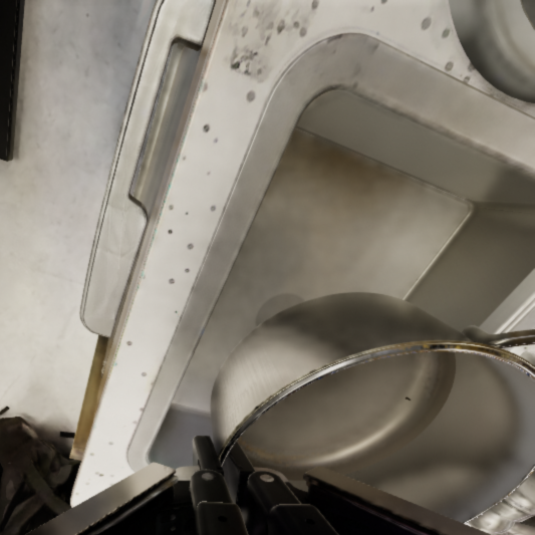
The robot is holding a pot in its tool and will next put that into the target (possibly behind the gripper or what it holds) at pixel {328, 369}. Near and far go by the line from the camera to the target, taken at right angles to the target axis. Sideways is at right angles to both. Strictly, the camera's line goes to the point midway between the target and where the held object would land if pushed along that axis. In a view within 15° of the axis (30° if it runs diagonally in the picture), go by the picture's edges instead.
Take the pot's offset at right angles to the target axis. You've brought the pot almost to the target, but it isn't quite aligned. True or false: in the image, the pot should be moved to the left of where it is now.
False
